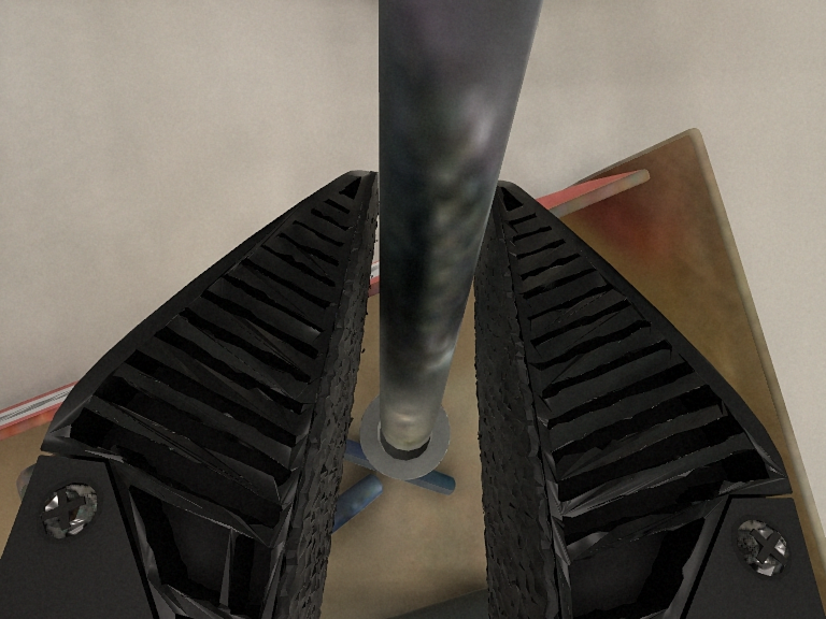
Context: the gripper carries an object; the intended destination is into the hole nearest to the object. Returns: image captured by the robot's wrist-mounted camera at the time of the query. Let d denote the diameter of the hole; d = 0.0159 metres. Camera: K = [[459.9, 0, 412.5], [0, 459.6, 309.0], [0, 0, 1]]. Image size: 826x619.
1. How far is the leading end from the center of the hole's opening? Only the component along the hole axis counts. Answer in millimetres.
Unclear when looking along the axis: about 5 to 19 mm. A look from the side would help.
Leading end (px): [406, 427]
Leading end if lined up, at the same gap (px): [404, 428]
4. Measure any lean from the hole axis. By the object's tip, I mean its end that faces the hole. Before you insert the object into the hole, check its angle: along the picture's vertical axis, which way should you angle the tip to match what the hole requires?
Up
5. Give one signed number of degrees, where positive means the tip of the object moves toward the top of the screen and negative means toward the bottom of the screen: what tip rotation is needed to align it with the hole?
17.4
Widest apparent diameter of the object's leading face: 51 px
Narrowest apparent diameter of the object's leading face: 48 px
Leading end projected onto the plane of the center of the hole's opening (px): [406, 430]
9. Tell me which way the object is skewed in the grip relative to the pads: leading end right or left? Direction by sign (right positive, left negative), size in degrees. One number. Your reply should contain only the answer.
0.1
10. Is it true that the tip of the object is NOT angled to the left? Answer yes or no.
no
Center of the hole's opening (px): [405, 431]
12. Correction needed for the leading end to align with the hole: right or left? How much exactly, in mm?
0 mm
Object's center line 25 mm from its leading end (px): [411, 384]
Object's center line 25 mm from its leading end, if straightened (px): [406, 418]
